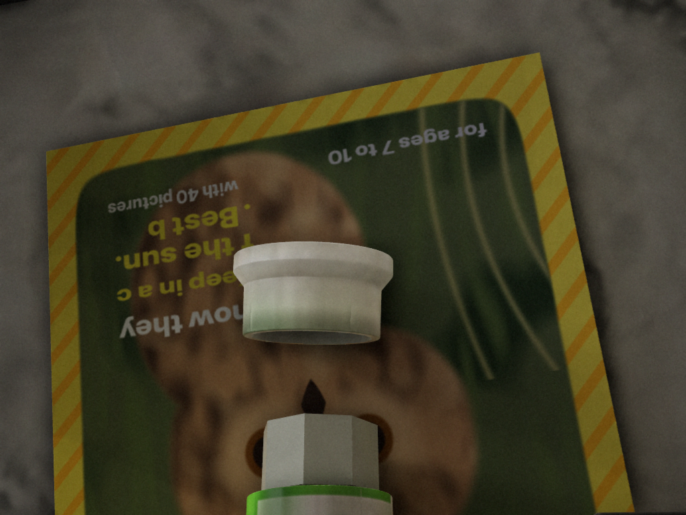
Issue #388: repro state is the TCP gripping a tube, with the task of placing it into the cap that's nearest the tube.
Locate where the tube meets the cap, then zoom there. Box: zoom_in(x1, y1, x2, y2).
zoom_in(210, 285, 440, 515)
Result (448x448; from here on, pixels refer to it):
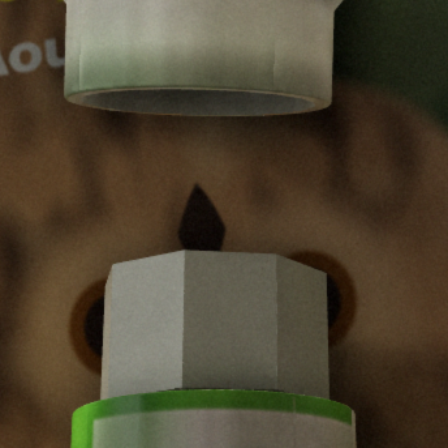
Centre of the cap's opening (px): [198, 102]
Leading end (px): [214, 279]
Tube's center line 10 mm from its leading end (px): [213, 375]
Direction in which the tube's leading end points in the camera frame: [-0.01, -0.90, 0.45]
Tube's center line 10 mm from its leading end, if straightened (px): [211, 377]
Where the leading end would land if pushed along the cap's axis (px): [218, 103]
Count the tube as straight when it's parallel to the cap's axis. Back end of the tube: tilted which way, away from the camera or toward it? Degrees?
Toward the camera, 15°
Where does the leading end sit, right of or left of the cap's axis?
Right
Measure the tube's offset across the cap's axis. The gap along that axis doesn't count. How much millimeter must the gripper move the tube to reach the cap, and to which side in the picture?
2.2 mm to the left
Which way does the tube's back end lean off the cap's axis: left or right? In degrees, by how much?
1 deg right
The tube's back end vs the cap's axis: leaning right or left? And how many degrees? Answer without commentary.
1 deg right
